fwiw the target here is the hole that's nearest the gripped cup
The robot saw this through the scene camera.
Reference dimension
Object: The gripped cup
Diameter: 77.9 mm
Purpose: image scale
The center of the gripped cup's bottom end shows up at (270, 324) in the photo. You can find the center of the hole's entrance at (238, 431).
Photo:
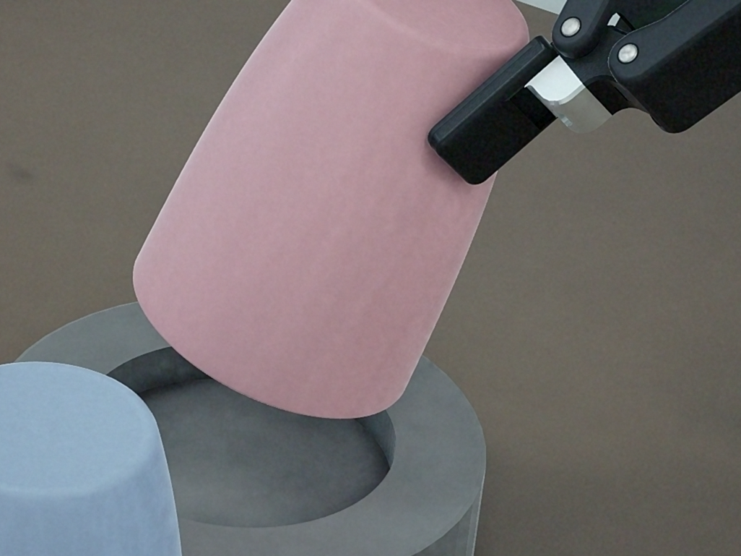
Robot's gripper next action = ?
Swing the gripped cup's upper end 18 deg left and 2 deg closer to the camera, pivoting on its leading end. Move the gripped cup 6.0 mm left and 9.8 mm closer to the camera. Then slide it straight in.
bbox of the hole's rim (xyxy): [79, 341, 395, 527]
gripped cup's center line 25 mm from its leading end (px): (308, 248)
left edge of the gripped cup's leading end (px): (132, 271)
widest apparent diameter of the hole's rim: 318 px
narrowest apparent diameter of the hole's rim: 184 px
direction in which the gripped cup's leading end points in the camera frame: [-0.40, 0.78, 0.49]
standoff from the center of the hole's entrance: 28.0 mm
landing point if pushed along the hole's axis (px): (262, 411)
